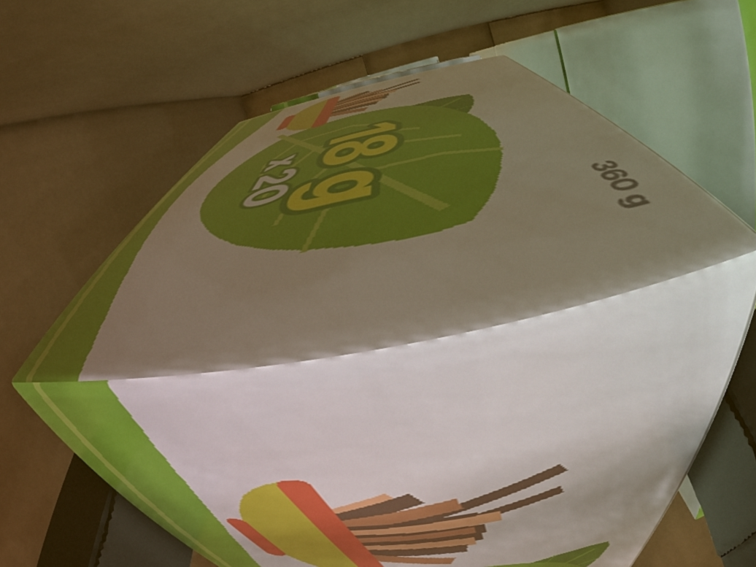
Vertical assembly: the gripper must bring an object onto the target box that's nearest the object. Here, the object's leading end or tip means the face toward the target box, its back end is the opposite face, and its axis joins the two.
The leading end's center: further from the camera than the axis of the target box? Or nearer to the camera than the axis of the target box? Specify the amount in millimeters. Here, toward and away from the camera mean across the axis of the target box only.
further, 0.6 mm

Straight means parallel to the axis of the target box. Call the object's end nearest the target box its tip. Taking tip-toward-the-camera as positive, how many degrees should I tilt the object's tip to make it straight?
-10.3 degrees

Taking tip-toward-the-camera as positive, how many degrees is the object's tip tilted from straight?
10.3 degrees

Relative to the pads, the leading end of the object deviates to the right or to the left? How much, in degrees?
right, 0.3°

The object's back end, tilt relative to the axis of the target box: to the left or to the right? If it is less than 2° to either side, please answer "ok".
ok

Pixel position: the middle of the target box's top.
[421, 271]

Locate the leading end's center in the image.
[425, 298]

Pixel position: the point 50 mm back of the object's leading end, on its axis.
[437, 427]

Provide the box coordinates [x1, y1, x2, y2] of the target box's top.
[268, 53, 535, 426]

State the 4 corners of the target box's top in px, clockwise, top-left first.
[268, 106], [481, 53], [535, 391], [374, 426]

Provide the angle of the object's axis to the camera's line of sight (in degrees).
38.8°

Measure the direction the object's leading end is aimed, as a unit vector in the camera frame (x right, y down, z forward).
[-0.01, -0.47, 0.88]

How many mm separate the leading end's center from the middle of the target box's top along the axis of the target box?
19.5 mm

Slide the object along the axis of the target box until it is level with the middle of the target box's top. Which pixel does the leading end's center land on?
[421, 273]

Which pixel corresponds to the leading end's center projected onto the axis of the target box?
[424, 297]
